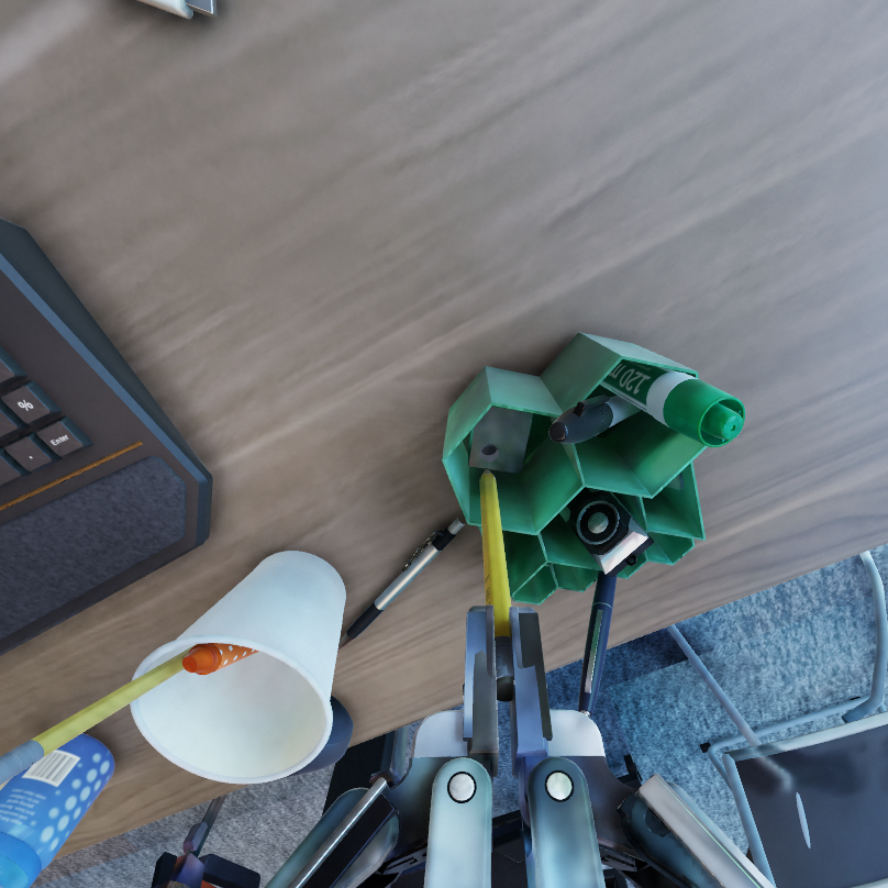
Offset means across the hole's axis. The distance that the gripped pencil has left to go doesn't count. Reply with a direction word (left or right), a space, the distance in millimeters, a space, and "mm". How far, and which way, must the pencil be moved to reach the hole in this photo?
right 2.0 mm

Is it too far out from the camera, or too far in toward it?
Too far out from the camera, 3.6 mm.
